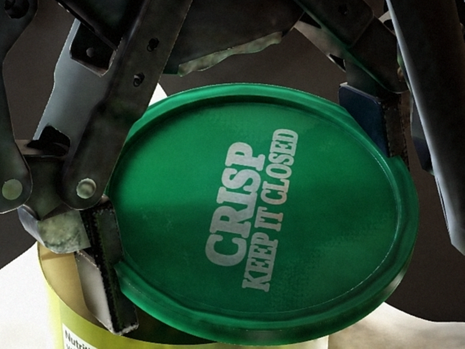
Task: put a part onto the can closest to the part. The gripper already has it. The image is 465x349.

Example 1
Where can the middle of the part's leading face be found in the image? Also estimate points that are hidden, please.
[251, 215]
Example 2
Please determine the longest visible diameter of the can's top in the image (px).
294
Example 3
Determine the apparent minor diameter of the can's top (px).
199
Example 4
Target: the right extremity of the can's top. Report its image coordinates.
[333, 238]
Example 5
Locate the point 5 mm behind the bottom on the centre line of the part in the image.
[252, 202]
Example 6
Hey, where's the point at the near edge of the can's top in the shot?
[182, 346]
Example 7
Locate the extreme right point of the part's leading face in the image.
[414, 221]
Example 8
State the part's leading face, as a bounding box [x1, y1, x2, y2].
[87, 101, 414, 347]
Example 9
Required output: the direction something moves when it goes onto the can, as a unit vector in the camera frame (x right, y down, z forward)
[0.01, 0.78, 0.63]
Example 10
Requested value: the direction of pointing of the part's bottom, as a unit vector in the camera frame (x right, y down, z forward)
[-0.04, 0.70, 0.71]
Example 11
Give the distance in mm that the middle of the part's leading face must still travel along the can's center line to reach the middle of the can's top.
19 mm
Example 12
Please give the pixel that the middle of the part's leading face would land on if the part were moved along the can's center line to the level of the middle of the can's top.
[250, 268]
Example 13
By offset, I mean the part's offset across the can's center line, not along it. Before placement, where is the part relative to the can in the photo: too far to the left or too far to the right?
It's too far to the right.
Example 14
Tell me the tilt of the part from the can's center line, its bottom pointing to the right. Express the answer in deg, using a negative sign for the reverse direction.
-3
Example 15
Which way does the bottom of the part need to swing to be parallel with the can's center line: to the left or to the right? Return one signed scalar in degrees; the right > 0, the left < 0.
3
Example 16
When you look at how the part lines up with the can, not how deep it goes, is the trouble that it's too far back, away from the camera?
No
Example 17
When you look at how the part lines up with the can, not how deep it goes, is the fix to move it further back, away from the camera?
Yes
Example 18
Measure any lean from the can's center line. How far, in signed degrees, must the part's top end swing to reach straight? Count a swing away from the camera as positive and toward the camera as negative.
+7°
